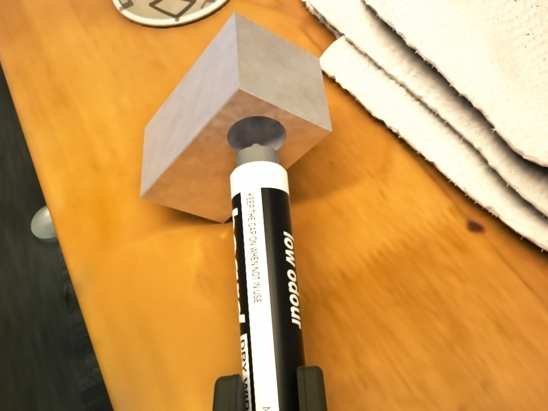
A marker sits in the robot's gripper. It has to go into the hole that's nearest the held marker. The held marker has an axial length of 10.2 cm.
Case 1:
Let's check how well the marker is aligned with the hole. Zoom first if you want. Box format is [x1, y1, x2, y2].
[80, 30, 390, 340]
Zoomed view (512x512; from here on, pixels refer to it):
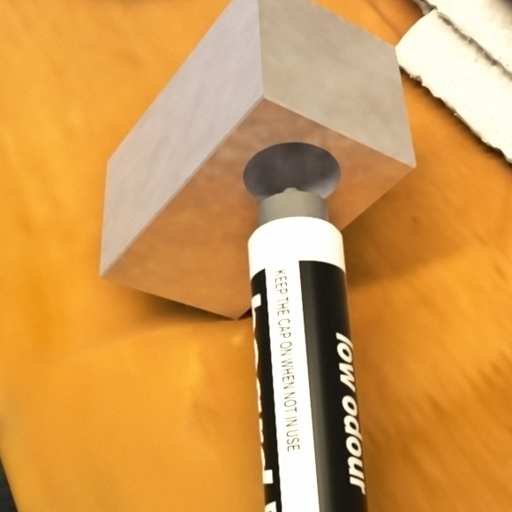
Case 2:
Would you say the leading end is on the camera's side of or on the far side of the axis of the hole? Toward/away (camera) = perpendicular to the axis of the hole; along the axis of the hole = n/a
far side
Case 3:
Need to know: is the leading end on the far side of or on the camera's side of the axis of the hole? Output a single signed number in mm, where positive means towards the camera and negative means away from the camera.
-3
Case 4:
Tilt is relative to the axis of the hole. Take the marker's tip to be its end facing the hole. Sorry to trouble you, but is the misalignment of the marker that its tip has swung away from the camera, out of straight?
No
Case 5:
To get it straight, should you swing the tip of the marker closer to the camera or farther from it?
farther
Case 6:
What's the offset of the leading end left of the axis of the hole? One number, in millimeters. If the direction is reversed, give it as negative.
0
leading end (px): [291, 188]
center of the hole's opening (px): [292, 176]
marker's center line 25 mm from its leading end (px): [300, 307]
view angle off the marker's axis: 61 deg
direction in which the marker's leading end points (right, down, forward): [-0.08, -0.92, 0.38]
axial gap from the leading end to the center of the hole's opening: 0 mm
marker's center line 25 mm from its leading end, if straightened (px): [299, 296]
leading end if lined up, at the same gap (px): [292, 178]
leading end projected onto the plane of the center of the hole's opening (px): [290, 187]
